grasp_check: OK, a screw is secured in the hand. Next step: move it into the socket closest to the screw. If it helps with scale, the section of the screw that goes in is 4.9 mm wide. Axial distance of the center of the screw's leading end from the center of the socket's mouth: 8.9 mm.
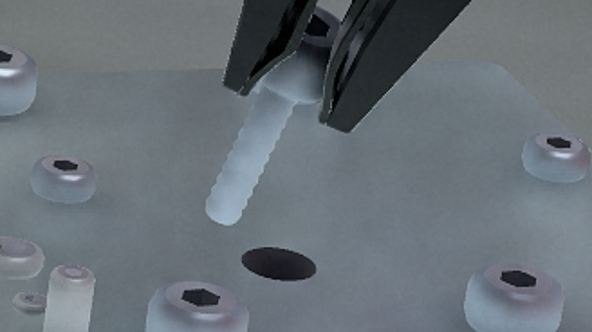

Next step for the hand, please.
Tilt the screw's top 14 degrees to the left and 11 degrees away from the viewer, pivoting on its leading end. Shift the screw 8.3 mm to the right and 6.7 mm away from the viewer. Then slide it straight in.
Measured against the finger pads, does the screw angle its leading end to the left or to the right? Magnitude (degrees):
1 degree right
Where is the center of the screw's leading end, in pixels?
(221, 213)
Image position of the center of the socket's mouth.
(278, 264)
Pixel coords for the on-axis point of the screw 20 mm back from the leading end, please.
(278, 94)
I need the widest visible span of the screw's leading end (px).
39
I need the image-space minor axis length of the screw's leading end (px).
22
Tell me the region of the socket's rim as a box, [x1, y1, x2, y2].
[241, 247, 316, 281]
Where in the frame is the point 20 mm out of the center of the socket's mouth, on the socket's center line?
(300, 124)
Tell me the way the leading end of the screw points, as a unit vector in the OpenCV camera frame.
[-0.39, 0.72, 0.57]
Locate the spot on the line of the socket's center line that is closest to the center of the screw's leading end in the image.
(288, 202)
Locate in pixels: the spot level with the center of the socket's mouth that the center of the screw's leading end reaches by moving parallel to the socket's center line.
(211, 276)
